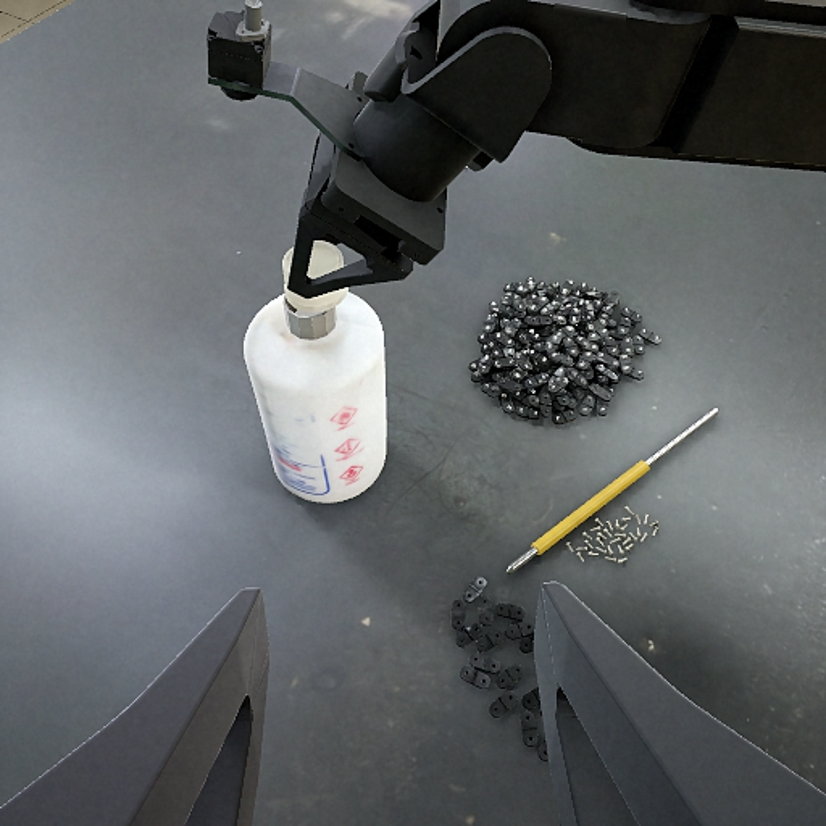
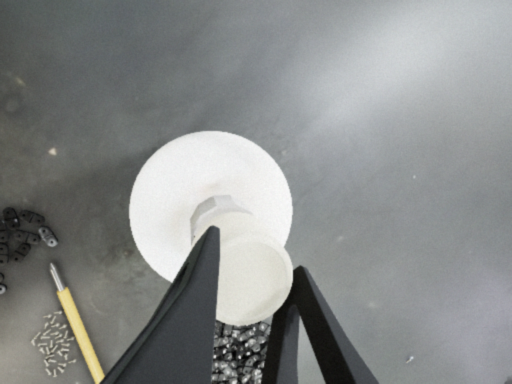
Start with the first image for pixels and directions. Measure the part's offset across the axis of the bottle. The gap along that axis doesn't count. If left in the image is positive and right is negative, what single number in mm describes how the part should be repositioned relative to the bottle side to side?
+6 mm

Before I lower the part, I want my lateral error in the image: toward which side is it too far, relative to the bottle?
The right.

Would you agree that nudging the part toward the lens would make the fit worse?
No

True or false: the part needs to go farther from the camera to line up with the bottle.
False
